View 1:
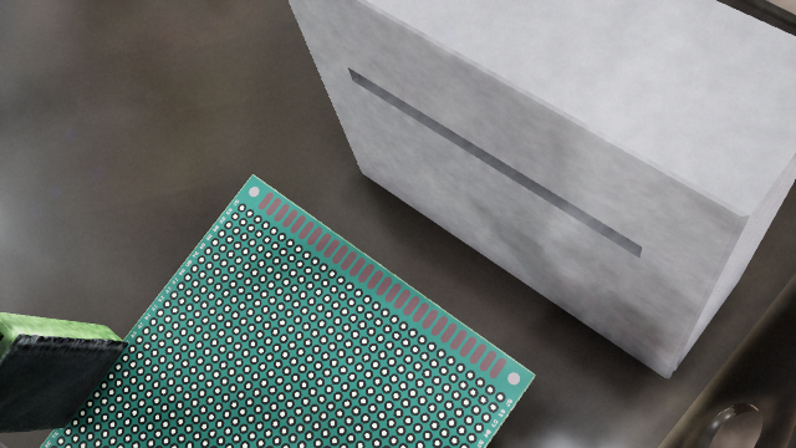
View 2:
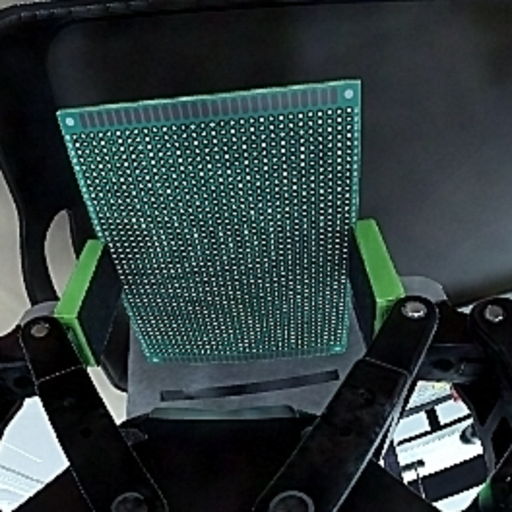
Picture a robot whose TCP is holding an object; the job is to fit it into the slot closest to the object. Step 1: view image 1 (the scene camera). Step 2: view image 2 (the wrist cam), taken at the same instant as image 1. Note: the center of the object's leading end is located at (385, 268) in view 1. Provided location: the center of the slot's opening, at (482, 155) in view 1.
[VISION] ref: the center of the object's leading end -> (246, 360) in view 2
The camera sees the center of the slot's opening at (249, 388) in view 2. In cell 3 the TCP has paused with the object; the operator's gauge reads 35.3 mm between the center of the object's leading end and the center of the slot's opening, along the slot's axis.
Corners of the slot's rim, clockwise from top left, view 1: (347, 67), (642, 247), (639, 258), (352, 80)
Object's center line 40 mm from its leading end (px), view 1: (275, 416)
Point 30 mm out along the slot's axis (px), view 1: (401, 251)
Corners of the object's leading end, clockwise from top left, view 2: (150, 360), (344, 348), (344, 351), (149, 363)
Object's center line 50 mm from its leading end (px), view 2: (233, 283)
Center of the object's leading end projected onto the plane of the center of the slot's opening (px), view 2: (250, 389)
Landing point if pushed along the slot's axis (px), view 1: (481, 154)
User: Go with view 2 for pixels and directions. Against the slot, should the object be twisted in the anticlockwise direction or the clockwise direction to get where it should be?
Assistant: anticlockwise
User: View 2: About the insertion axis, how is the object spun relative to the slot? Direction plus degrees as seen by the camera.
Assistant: CW 5°
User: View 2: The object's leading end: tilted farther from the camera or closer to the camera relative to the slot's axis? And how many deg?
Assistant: Closer, 8°
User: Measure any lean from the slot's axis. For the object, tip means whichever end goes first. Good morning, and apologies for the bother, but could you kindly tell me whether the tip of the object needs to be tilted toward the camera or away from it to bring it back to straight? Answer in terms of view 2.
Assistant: Away
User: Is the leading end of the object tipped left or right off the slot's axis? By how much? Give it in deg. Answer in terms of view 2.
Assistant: Right, 1°
